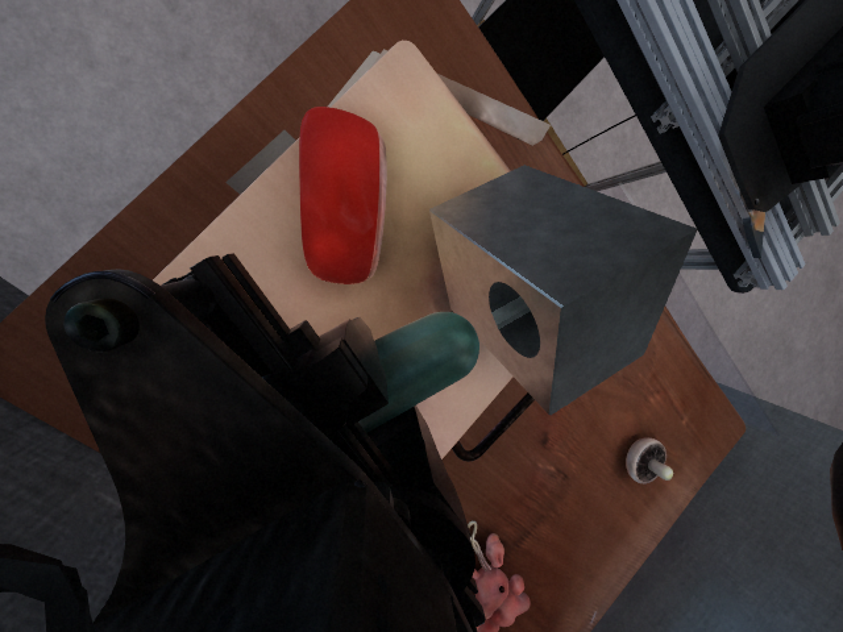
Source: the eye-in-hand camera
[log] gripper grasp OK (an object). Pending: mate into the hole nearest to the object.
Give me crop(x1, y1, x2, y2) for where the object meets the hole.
crop(320, 210, 560, 450)
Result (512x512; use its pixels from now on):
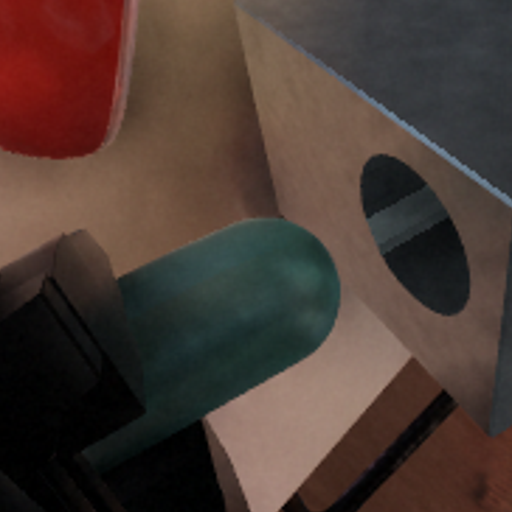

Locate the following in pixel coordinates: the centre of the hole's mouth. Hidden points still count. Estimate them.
(410, 236)

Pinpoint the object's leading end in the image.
(331, 256)

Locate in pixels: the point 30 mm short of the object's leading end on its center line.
(157, 349)

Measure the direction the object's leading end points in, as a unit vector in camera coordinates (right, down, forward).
[0.88, -0.48, -0.03]

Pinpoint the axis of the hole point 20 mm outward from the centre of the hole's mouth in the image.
(298, 300)

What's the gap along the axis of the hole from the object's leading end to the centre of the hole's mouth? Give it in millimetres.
12 mm

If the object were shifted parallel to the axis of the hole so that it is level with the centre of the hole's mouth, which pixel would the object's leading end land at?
(394, 220)

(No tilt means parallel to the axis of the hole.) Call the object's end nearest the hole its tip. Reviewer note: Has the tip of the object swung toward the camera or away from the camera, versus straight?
The tip has swung 13° toward the camera.

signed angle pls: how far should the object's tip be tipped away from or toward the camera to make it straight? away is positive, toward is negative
+13°
